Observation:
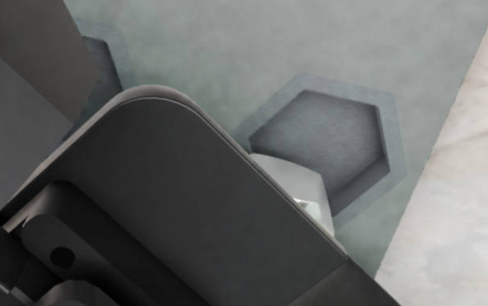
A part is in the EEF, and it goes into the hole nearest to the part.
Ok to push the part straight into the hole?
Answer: Not yet. Tilt the part's tail end 10 degrees right and 2 degrees farther from the camera, pivoting on its leading end. Shift the part 11.9 mm right and 2.6 mm closer to the camera. Then slide it straight in.

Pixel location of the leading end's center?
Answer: [269, 207]

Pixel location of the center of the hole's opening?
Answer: [319, 155]

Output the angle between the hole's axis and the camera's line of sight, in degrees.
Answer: 32 degrees

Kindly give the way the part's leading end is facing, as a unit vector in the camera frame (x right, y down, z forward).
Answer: [0.13, -0.48, 0.87]

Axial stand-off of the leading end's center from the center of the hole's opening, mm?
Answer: 11.3 mm

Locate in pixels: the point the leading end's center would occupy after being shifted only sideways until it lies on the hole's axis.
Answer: [327, 185]

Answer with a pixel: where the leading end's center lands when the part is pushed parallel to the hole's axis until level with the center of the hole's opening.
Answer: [264, 176]
